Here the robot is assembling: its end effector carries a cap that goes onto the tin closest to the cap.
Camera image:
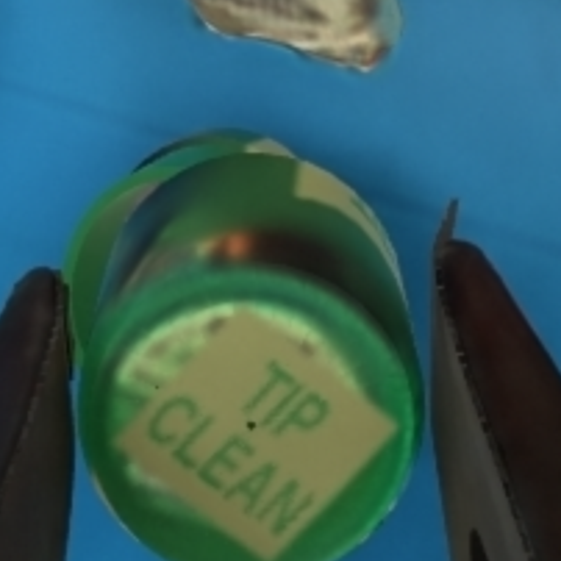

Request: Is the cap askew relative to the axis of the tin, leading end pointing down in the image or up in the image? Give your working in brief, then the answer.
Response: Leading end at (252,301)
10 mm back along its center line: (251,368)
If it were straight, that would be at (224,336)
The difference has a component of 32.7 px down in the image
At about 12.54 px/mm, that's 32.7 / 12.54 = 2.6 mm
Its back end leans asin(2.6 / 10) = 15° that way, so its leading end points up in the image
Answer: up
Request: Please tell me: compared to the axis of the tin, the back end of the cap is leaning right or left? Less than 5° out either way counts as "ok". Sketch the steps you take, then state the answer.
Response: Leading end at (252,301)
10 mm back along its center line: (251,368)
If it were straight, that would be at (224,336)
The difference has a component of 26.0 px right
At about 10.75 px/mm, that's 26.0 / 10.75 = 2.4 mm
Its back end leans asin(2.4 / 10) = 14° that way, so its leading end points left
Answer: right
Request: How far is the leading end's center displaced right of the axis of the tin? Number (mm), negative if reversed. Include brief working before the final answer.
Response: Leading end at (252,301), tin at (172,297)
Gap along the axis ≈ 7.2 mm
Pushed straight on, it lands at (270,280)
Its miss has a component of 98.0 px right
Scale that way ≈ 9.0 px/mm
Offset = 98.0 / 9.0 = 10.9 mm
Answer: +10.9
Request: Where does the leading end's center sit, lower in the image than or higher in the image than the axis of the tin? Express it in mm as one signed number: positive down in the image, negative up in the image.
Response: -2.4
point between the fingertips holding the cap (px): (252,301)
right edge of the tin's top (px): (291,307)
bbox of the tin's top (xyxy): [59, 165, 290, 439]
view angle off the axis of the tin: 24°
